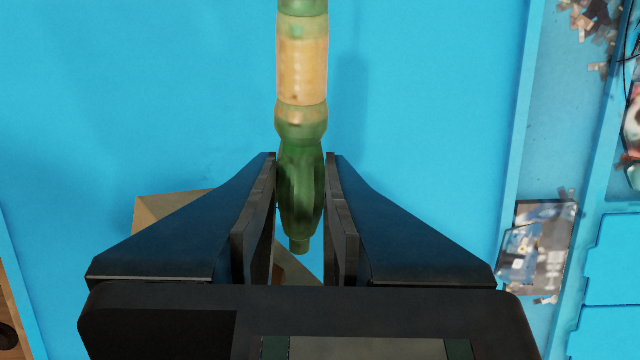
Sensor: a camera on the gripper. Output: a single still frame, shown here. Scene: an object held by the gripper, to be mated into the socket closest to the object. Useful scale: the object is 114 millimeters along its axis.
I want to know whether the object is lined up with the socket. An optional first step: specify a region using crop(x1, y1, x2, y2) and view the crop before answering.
crop(130, 60, 390, 320)
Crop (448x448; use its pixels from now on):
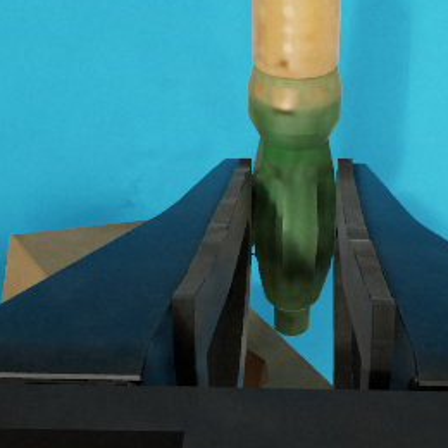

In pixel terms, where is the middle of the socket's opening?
(226, 366)

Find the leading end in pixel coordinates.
(291, 325)

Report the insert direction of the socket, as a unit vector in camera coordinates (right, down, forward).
[-0.25, 0.88, 0.40]

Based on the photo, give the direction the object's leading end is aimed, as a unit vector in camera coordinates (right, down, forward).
[-0.03, 0.84, 0.54]

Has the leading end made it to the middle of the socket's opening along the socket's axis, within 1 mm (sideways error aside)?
no

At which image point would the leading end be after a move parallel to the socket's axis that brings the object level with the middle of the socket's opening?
(277, 375)

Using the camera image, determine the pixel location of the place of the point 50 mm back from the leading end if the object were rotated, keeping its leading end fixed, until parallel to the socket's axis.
(361, 79)

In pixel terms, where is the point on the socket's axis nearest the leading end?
(239, 315)

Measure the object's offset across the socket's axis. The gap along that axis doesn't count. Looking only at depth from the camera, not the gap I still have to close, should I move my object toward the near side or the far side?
Toward the near side.

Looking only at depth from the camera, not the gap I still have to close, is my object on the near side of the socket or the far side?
It's on the far side.

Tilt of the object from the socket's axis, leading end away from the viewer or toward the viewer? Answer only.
away

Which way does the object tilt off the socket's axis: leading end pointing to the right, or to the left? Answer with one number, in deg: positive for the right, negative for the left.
12
